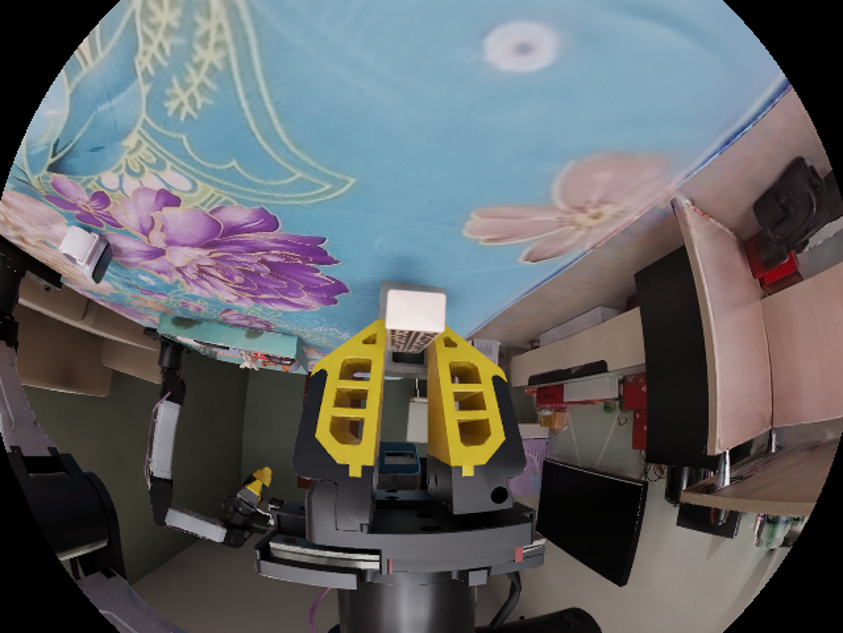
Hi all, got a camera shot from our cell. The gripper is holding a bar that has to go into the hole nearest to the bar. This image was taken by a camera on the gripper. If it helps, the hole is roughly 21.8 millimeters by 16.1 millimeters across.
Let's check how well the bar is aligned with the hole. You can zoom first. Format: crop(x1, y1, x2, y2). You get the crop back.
crop(330, 280, 470, 420)
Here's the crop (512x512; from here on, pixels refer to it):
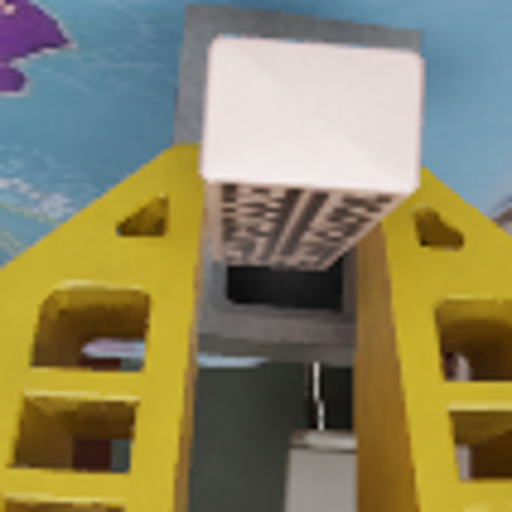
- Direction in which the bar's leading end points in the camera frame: [-0.10, 0.20, 0.98]
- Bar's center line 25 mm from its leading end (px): [279, 204]
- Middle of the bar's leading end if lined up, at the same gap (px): [299, 252]
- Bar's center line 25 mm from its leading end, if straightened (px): [282, 187]
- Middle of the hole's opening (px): [296, 258]
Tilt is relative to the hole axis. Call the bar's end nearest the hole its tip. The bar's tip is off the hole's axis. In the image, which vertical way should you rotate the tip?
Down
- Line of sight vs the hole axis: 11.1°
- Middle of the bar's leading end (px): [271, 226]
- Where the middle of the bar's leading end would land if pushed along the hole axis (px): [269, 232]
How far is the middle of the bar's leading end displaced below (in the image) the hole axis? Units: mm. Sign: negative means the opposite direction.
-4
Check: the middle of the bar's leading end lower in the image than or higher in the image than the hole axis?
Higher
